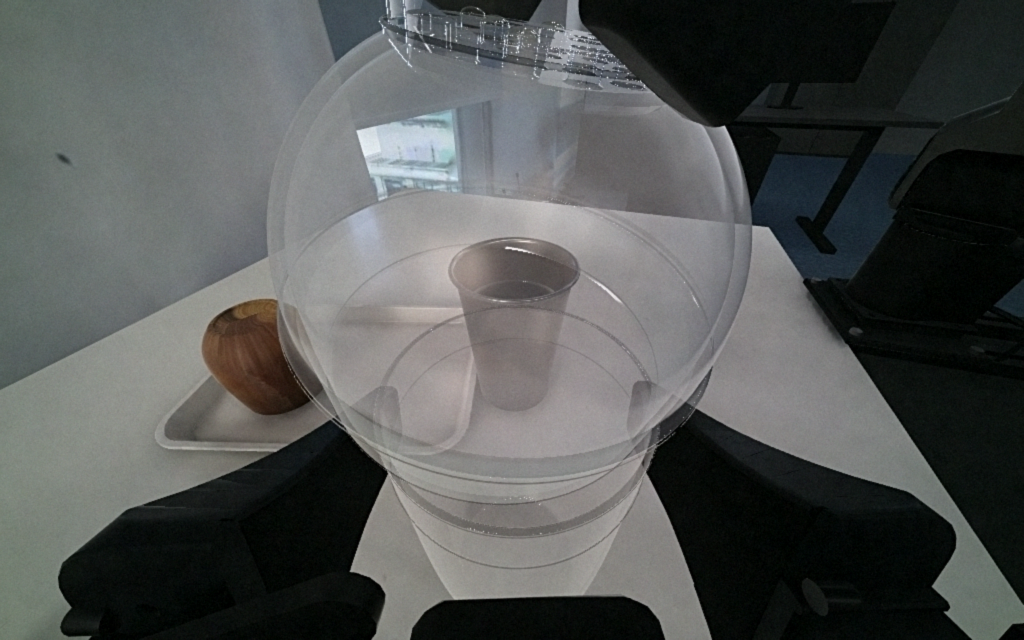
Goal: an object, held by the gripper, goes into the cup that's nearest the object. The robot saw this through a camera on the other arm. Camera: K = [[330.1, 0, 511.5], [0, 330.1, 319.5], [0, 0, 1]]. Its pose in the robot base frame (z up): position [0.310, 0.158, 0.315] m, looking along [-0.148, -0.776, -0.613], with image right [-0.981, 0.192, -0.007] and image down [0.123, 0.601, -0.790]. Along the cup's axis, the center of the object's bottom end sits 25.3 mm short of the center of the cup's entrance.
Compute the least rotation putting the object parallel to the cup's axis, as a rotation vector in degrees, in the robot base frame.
[8, 6, 0]

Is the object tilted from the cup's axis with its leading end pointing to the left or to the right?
Left

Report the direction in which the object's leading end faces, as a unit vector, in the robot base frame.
[0.11, -0.15, -0.98]

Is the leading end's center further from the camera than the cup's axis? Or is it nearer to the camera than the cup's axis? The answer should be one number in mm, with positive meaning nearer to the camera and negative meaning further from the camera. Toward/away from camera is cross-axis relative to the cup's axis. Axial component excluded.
5

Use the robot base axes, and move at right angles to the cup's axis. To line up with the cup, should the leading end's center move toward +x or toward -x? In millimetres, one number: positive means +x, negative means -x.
-5

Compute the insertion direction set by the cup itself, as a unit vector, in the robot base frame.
[0.00, 0.00, -1.00]

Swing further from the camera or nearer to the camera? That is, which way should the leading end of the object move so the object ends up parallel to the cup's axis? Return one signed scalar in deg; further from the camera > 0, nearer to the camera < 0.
-7

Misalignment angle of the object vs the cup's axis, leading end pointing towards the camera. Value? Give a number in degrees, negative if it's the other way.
-7
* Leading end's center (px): (500, 331)
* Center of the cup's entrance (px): (516, 383)
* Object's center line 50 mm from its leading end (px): (532, 109)
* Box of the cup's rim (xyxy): [379, 307, 653, 528]
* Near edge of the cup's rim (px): (521, 529)
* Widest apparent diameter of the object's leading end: 334 px
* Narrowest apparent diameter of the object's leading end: 258 px
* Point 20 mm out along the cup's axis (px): (516, 335)
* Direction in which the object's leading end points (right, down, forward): [-0.13, 0.70, 0.70]
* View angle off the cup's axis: 41 degrees
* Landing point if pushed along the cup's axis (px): (502, 395)
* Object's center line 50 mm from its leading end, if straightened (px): (491, 100)
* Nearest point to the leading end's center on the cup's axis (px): (516, 320)
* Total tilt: 10 degrees
